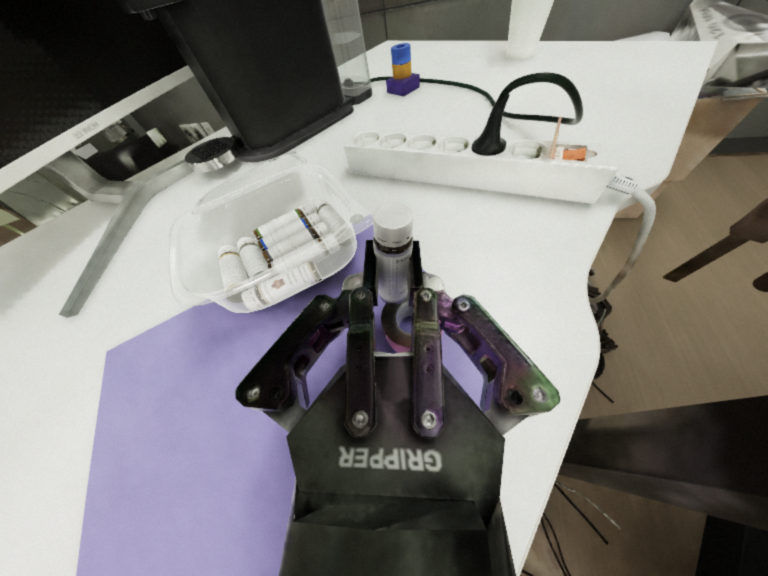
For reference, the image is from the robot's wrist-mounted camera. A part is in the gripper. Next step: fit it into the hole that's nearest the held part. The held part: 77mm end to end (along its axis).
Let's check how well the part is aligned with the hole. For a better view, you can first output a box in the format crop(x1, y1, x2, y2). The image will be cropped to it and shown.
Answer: crop(300, 180, 490, 370)
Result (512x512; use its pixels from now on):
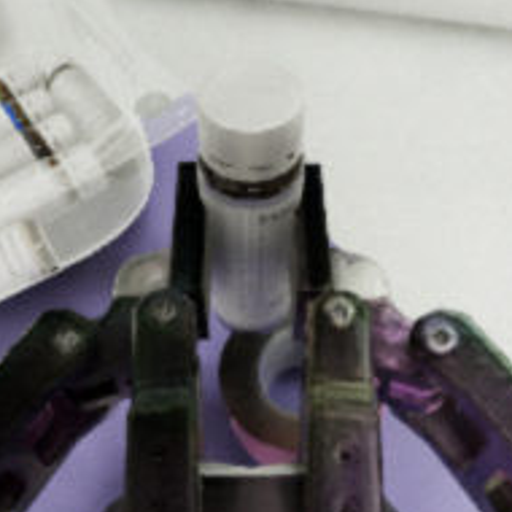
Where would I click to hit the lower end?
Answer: [250, 303]
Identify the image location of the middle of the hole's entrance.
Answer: [302, 369]
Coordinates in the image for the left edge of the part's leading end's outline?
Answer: [211, 307]
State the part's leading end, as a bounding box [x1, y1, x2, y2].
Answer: [211, 270, 289, 337]
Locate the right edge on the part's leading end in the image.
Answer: [289, 299]
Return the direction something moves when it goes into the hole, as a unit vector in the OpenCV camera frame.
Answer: [0.14, 0.54, 0.83]
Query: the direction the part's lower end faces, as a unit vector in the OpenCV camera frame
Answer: [0.03, 0.54, 0.84]
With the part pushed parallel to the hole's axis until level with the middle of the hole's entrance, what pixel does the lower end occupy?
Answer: [256, 331]
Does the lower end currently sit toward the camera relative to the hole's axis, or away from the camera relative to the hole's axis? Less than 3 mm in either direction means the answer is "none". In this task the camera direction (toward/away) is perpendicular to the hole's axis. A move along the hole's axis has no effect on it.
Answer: Away
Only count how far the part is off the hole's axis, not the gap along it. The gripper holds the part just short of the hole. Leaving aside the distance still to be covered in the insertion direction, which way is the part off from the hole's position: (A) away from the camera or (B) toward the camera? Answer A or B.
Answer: A
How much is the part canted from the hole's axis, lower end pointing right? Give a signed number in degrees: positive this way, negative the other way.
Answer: -6
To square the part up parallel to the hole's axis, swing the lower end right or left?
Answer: Right
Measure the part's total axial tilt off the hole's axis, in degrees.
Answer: 7 degrees
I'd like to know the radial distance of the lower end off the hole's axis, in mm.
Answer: 20 mm
